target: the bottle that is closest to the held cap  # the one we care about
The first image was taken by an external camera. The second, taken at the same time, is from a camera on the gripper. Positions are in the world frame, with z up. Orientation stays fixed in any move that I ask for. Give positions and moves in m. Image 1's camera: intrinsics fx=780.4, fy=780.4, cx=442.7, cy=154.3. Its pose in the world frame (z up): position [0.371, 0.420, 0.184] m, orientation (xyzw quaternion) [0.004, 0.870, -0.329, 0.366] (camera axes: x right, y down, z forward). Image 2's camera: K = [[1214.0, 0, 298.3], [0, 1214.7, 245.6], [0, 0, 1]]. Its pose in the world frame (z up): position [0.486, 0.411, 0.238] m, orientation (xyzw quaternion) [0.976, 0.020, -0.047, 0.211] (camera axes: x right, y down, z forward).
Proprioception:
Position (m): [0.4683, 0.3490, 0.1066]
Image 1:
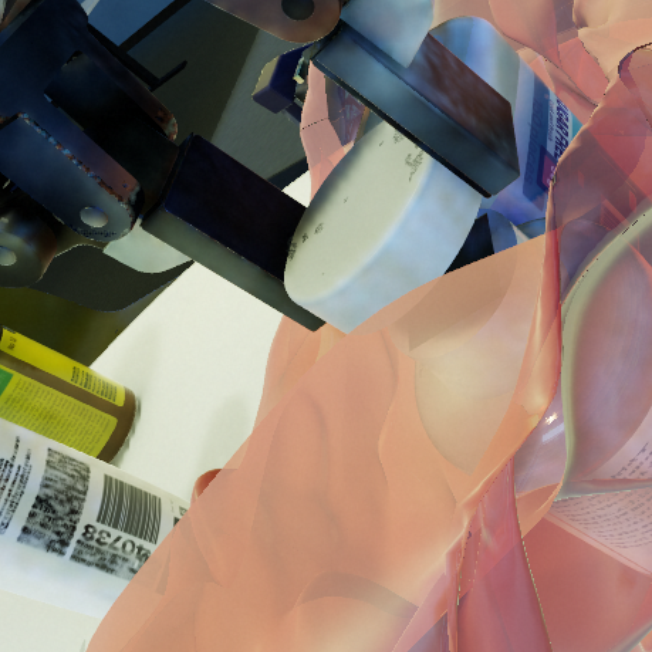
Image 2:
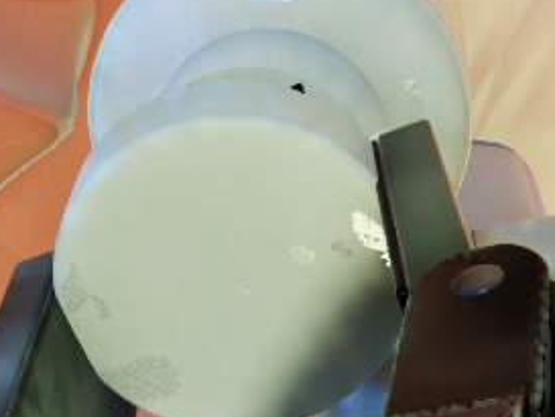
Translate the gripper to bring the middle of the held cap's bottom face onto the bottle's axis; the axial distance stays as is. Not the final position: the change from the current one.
[0.0005, 0.0015, 0.0000]
